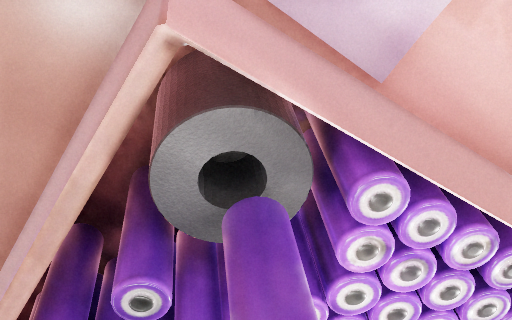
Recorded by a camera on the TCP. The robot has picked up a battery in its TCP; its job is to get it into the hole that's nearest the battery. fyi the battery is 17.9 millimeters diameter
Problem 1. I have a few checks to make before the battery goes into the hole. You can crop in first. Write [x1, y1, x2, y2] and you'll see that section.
[110, 20, 410, 320]
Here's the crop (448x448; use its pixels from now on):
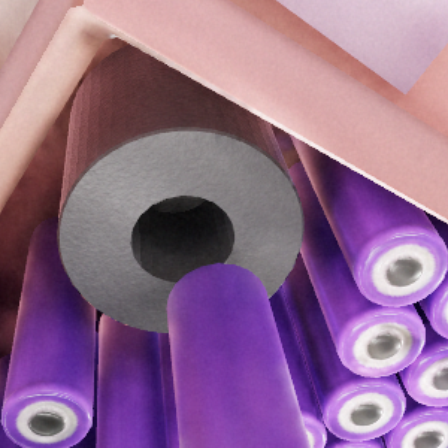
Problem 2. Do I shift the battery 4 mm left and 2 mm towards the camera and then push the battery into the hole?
Yes. It's already straight, so go ahead.
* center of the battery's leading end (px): (216, 301)
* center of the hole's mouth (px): (183, 240)
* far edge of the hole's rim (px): (190, 281)
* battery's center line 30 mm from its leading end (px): (240, 429)
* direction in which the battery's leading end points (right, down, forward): [-0.12, -0.51, 0.85]
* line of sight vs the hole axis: 34°
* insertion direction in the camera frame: [-0.12, -0.53, 0.84]
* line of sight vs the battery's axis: 38°
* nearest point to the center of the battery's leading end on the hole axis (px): (191, 298)
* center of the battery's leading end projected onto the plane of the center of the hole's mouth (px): (206, 244)
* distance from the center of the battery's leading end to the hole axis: 5 mm
